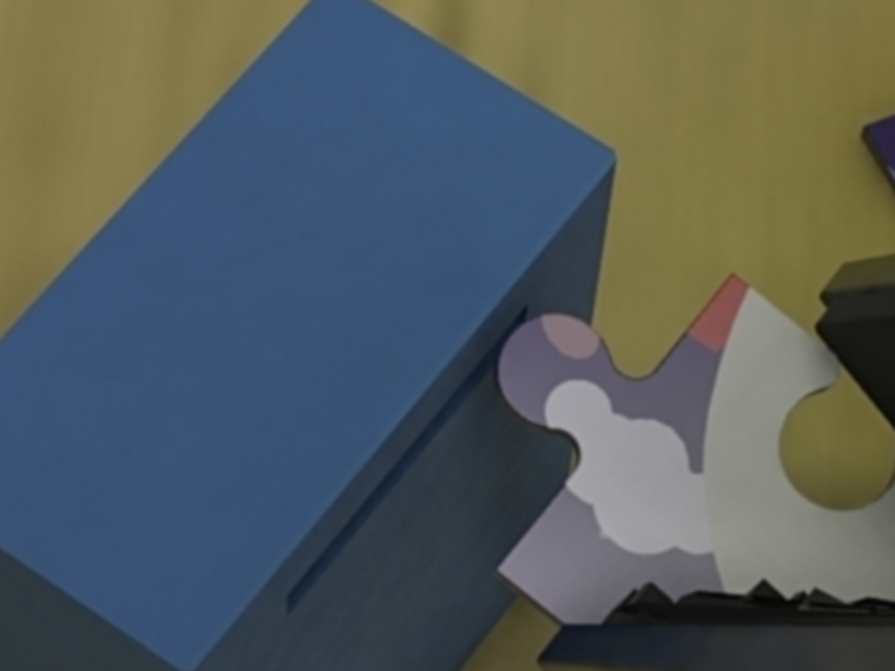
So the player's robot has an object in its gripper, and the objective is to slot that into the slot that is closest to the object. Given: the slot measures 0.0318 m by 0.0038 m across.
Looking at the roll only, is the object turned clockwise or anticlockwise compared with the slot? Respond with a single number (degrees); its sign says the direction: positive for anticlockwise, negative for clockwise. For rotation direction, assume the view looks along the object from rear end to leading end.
13

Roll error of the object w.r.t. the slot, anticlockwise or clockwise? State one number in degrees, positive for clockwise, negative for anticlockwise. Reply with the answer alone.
-13

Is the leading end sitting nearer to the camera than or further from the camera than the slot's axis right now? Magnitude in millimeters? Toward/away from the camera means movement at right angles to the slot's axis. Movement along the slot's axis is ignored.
further, 0.2 mm

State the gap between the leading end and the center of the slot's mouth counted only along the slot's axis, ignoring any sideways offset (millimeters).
1.3 mm

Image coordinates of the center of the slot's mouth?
[409, 456]

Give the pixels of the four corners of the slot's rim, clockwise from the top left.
[528, 302], [525, 326], [286, 617], [286, 596]

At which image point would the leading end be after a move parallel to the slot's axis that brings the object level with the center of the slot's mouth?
[493, 328]

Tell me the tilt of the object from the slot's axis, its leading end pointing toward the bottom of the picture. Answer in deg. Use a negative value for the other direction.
-6

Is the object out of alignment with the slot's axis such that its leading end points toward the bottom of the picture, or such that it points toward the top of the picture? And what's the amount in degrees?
up, 6°

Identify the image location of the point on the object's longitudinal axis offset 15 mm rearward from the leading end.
[658, 457]

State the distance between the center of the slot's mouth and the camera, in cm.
26.0 cm

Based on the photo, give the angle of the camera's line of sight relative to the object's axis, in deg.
88°

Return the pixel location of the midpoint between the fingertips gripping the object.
[778, 544]

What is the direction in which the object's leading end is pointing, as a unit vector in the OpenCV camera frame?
[-0.78, -0.62, 0.02]

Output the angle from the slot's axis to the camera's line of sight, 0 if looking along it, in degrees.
75°

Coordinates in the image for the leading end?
[507, 336]

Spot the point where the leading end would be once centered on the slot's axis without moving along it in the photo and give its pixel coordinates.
[423, 465]

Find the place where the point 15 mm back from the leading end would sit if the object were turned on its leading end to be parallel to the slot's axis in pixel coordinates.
[668, 438]

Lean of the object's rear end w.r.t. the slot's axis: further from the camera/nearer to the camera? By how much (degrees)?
further, 12°

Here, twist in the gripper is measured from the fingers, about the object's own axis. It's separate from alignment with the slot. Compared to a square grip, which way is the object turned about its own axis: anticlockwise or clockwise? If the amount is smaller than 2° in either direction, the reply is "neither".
anticlockwise
